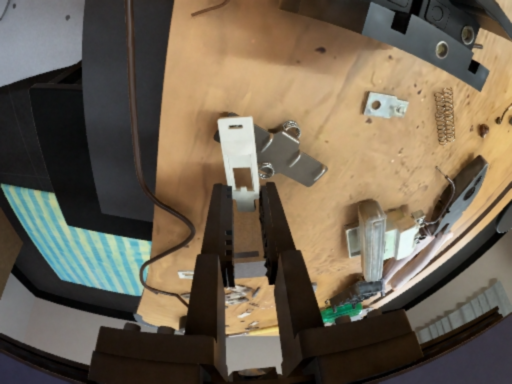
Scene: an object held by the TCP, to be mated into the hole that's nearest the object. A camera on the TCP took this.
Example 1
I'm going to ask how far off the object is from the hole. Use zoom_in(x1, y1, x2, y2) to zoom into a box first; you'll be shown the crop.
zoom_in(120, 90, 350, 320)
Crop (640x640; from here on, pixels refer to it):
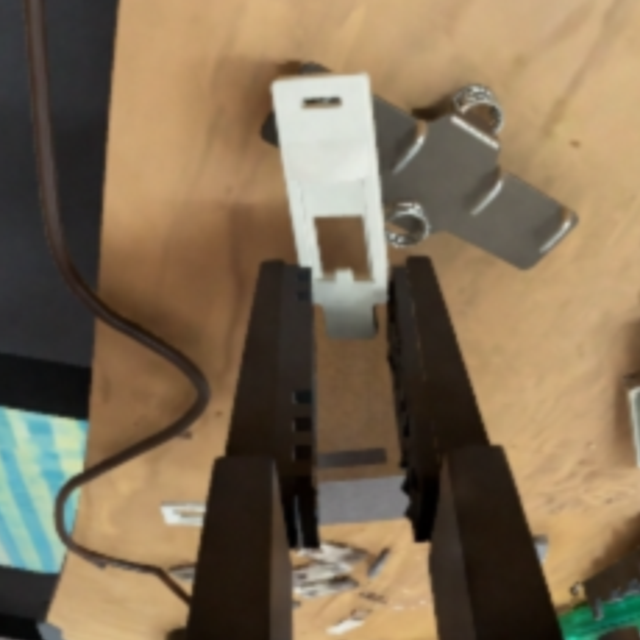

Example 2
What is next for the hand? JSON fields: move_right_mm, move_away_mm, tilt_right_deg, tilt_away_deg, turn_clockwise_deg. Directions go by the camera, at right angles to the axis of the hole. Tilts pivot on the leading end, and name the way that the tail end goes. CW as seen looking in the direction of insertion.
{"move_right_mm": -3.9, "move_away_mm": -9.1, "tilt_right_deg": 0, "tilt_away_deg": -15, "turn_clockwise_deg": -12}

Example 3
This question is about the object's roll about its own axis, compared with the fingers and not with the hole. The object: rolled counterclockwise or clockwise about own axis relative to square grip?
clockwise

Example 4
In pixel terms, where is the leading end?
(352, 335)

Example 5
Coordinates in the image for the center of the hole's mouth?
(346, 458)

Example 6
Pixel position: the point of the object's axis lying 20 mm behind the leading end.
(336, 213)

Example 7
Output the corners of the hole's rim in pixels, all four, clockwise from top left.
(307, 454), (385, 447), (387, 463), (307, 470)

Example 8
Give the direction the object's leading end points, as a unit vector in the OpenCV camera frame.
[0.09, 0.86, 0.50]

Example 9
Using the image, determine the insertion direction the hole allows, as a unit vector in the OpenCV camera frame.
[0.06, 0.71, 0.70]

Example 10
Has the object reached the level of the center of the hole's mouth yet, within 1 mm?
no

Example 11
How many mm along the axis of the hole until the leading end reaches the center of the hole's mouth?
20 mm

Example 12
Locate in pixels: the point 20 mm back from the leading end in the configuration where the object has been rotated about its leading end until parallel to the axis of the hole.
(339, 233)

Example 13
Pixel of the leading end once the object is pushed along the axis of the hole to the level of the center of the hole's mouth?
(362, 411)
